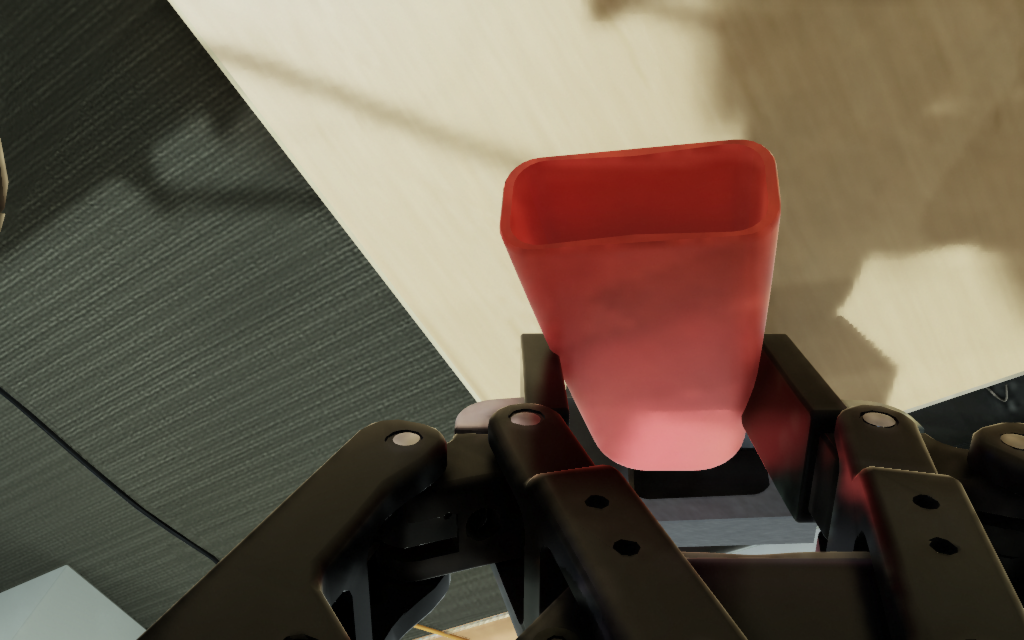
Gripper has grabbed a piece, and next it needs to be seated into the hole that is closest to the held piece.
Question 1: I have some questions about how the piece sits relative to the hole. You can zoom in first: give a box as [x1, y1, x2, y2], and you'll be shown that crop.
[330, 0, 950, 620]
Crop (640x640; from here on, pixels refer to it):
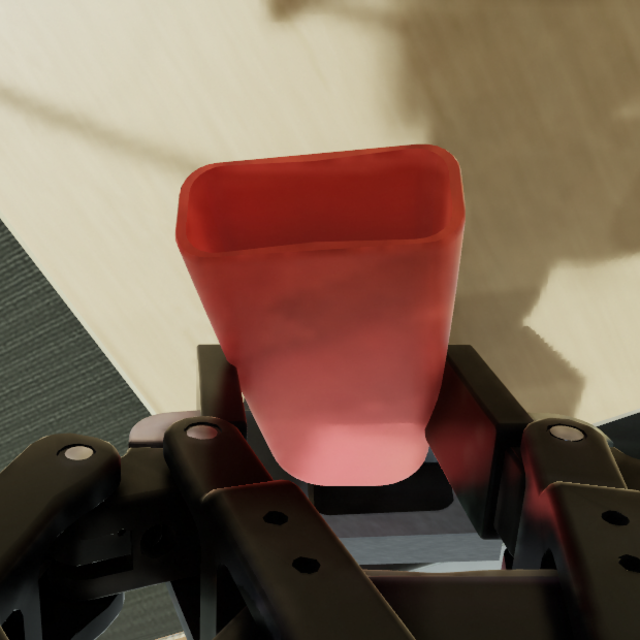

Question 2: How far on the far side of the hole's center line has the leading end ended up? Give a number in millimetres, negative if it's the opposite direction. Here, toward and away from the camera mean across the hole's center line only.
-0.1
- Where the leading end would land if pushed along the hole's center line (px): (356,481)
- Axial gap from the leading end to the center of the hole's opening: 13.0 mm
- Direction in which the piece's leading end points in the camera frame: [0.22, 0.50, 0.84]

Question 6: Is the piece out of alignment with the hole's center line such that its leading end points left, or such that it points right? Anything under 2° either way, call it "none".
none

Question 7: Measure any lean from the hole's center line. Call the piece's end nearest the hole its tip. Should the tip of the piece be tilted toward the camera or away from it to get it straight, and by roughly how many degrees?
Toward the camera, 4°

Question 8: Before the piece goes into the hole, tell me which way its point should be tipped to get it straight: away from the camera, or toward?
Toward
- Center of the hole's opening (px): (379,477)
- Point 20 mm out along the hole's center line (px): (375,444)
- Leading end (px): (352,460)

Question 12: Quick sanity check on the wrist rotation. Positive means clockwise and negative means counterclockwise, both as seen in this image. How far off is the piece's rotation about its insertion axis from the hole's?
2°

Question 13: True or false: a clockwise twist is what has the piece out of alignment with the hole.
True
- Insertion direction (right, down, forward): [0.24, 0.55, 0.80]
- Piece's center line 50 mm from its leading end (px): (338,369)
